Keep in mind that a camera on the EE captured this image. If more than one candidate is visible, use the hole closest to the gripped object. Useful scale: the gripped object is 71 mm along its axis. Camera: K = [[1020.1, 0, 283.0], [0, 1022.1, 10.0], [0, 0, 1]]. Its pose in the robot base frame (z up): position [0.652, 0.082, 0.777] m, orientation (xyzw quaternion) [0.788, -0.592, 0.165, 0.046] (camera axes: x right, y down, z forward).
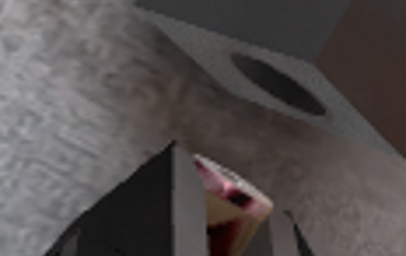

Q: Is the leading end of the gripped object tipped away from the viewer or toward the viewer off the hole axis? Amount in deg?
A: Toward, 11 deg

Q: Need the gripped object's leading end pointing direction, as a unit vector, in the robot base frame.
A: [0.95, -0.25, 0.19]

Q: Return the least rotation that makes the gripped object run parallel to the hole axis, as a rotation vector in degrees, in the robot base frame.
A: [3, 11, -3]

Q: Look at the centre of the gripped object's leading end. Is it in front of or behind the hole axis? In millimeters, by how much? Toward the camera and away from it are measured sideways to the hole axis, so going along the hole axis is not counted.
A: Can't tell exactly from this view: probably between 1 mm in front and 12 mm behind. I'd look again from closer, or from another side.

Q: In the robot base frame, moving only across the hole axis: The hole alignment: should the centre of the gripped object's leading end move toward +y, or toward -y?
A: +y

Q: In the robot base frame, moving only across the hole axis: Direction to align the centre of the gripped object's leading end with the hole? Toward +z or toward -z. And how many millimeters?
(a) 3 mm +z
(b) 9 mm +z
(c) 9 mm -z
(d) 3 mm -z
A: a

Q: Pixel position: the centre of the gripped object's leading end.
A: (232, 176)

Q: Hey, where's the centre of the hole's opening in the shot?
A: (276, 84)

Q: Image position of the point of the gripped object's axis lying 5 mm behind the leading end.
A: (216, 201)

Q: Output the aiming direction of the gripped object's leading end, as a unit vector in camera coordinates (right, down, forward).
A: [0.53, -0.85, 0.08]

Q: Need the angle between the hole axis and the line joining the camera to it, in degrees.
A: 78 deg

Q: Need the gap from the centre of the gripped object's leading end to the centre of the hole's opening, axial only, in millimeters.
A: 17 mm

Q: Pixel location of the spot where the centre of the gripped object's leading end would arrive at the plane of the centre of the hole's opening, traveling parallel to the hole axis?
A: (283, 93)

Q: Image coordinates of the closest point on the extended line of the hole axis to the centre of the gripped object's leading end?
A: (224, 169)
